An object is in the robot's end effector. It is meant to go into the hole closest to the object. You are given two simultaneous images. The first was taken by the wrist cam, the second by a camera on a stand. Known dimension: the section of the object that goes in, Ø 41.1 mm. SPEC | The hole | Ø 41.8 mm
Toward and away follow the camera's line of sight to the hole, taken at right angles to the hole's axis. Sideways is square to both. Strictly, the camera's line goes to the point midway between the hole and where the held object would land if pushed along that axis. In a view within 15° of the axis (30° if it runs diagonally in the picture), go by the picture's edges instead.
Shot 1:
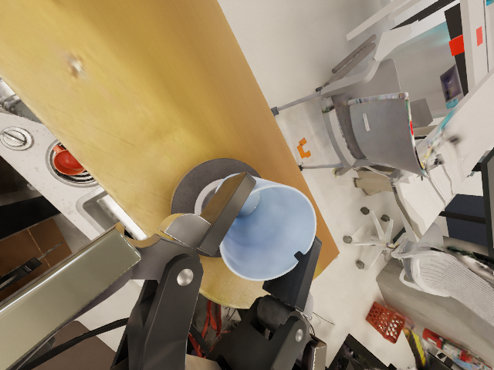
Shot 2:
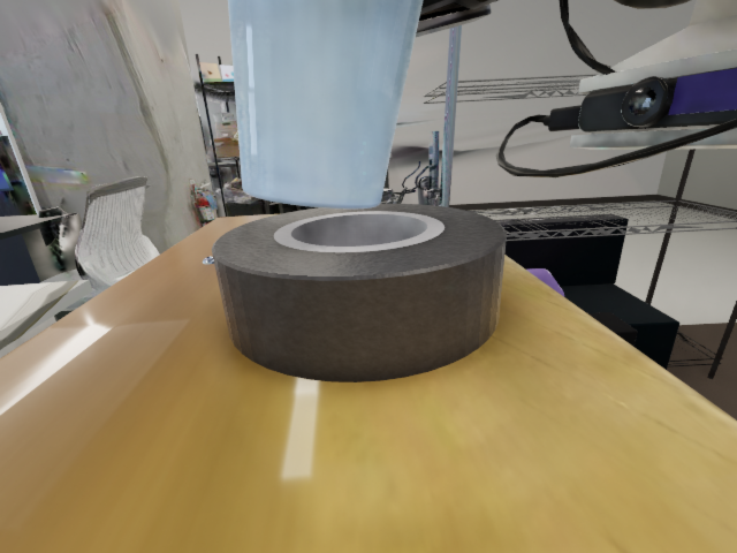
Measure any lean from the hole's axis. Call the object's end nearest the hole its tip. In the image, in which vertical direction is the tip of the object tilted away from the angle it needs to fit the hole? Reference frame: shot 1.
Up
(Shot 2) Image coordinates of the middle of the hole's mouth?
(359, 227)
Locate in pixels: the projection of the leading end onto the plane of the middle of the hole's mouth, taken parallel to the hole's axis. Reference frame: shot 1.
(233, 194)
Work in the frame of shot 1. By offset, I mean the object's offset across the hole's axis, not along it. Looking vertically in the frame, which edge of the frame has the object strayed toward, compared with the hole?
The top edge
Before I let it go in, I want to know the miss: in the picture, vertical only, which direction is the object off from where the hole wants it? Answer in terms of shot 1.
Up
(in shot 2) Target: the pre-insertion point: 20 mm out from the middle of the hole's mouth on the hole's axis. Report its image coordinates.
(355, 160)
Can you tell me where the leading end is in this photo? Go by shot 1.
(238, 196)
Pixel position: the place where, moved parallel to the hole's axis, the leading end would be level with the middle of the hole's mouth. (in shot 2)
(317, 235)
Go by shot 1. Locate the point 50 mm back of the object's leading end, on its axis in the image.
(260, 221)
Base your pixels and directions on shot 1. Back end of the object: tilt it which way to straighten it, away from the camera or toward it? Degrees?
Away from the camera, 2.1°
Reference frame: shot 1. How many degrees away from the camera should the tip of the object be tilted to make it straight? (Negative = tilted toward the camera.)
-2.1°
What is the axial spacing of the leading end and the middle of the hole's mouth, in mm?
10.8 mm
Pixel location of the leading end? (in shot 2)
(313, 197)
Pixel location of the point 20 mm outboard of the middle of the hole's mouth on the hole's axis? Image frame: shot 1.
(233, 214)
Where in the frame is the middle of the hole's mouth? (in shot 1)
(225, 208)
